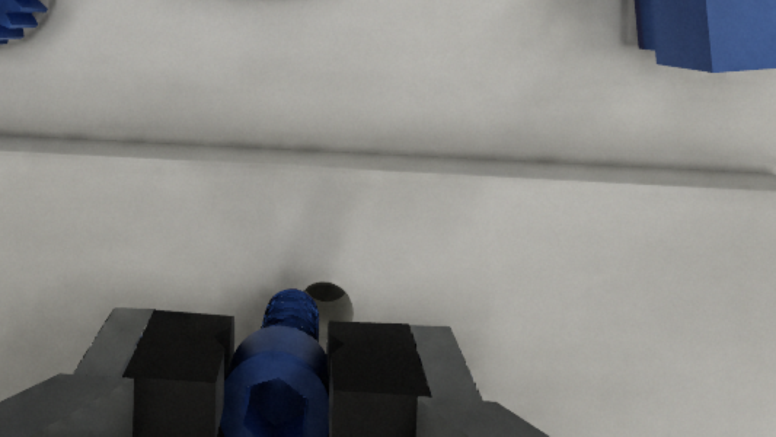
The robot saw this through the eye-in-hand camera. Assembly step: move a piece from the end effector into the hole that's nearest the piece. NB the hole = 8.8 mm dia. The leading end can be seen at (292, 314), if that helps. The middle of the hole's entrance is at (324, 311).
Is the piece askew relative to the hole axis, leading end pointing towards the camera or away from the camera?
Away

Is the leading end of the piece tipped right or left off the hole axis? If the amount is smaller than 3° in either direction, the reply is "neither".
neither

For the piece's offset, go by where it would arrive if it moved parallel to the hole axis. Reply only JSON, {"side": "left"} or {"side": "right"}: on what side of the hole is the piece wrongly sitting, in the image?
{"side": "left"}

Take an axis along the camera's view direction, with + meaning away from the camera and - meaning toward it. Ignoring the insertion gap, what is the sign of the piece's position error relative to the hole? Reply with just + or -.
-

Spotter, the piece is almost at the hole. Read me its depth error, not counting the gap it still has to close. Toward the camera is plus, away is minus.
+0.6 mm

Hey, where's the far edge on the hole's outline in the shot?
(321, 339)

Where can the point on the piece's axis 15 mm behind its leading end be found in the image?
(284, 357)

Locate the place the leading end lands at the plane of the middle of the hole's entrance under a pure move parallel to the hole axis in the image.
(294, 302)

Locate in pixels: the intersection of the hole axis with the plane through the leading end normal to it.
(323, 323)
